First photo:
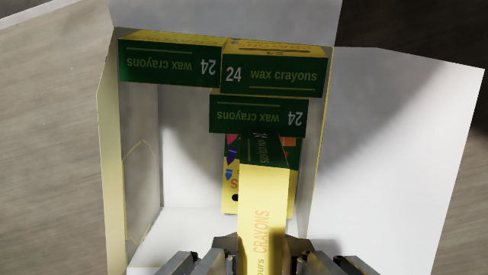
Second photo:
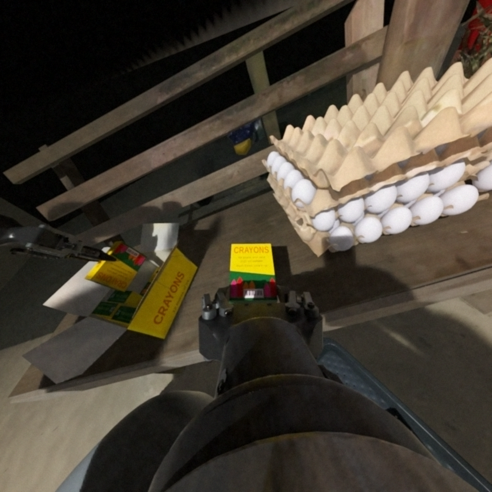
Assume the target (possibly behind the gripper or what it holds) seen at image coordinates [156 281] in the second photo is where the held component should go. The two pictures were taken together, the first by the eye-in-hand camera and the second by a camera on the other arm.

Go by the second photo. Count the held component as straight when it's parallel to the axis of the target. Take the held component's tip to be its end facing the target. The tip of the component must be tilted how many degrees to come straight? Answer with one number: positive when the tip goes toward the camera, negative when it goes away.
+2°
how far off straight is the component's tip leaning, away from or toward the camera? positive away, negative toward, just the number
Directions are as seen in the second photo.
+2°
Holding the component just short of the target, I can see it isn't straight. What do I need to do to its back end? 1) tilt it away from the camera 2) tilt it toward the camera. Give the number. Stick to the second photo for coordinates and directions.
1
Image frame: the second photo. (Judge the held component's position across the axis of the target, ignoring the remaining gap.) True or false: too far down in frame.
True
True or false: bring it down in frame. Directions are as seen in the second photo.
False
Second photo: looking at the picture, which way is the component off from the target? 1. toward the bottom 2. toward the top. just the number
1
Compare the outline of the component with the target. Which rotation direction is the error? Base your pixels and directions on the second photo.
Counterclockwise
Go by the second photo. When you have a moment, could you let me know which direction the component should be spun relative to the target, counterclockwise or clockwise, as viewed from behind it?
Clockwise
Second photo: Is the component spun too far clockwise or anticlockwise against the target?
anticlockwise
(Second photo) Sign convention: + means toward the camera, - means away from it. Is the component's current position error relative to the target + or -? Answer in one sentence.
The error is +.
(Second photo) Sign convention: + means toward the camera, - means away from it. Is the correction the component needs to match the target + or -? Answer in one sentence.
The correction is -.
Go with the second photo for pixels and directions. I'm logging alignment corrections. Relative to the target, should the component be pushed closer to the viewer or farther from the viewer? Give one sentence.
It should be pushed farther from the viewer.
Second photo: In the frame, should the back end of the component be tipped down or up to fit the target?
up
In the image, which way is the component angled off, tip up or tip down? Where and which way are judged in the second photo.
Tip up
